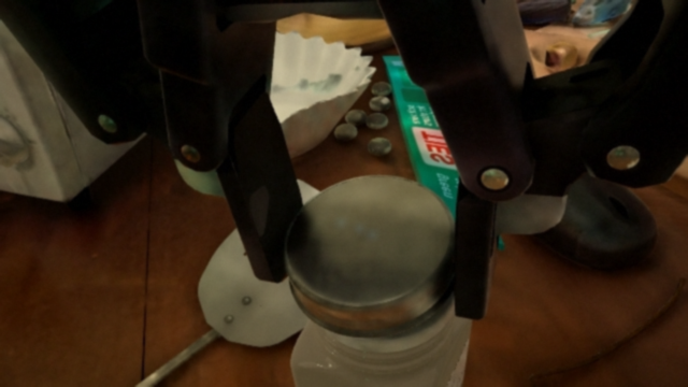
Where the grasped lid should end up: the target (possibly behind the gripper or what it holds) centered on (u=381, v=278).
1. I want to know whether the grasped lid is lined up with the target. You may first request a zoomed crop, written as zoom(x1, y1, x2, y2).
zoom(220, 127, 480, 387)
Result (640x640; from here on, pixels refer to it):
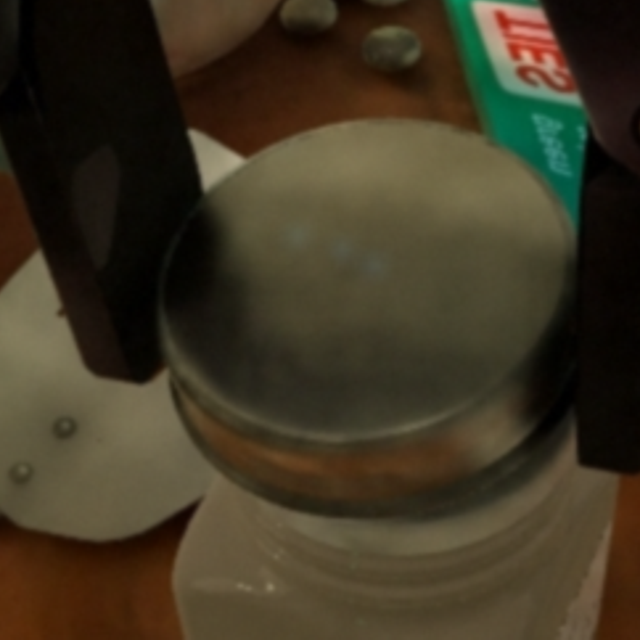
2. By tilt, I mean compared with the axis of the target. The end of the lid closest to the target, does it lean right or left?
It leans right.
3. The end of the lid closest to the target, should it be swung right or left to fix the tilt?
It should be swung left.
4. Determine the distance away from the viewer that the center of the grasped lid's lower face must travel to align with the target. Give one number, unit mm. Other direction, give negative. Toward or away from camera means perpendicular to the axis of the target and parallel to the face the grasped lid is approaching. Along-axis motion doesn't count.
-1
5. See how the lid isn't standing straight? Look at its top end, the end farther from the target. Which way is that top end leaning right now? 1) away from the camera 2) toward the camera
2
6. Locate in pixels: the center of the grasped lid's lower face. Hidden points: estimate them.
[376, 331]
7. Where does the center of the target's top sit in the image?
[395, 373]
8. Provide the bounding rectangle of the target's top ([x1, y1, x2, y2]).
[214, 254, 576, 522]
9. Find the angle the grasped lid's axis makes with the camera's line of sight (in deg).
39 degrees
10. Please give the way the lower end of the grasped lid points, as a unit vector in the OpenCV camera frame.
[0.18, 0.70, 0.69]
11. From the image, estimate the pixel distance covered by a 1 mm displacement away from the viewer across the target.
6.9
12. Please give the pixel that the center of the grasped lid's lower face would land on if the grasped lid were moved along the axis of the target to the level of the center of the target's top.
[378, 370]
